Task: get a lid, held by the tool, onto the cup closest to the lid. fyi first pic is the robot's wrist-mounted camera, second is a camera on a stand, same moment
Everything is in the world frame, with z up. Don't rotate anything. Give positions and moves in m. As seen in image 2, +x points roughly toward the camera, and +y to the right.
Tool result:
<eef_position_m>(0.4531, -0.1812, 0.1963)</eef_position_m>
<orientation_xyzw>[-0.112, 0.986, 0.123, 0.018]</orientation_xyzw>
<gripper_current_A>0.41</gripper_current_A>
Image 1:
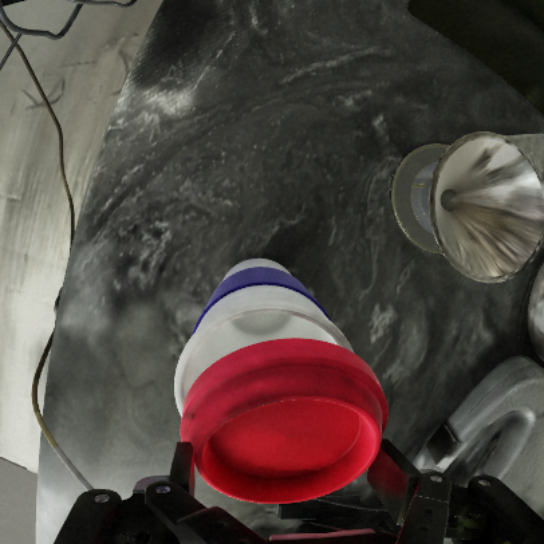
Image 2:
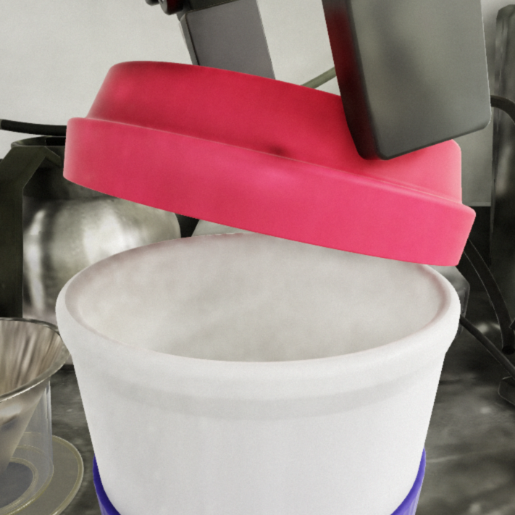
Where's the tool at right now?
(0.4531, -0.1812, 0.1963)
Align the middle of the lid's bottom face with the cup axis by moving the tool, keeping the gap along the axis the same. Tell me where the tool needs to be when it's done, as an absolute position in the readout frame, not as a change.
(0.4604, -0.1835, 0.1963)
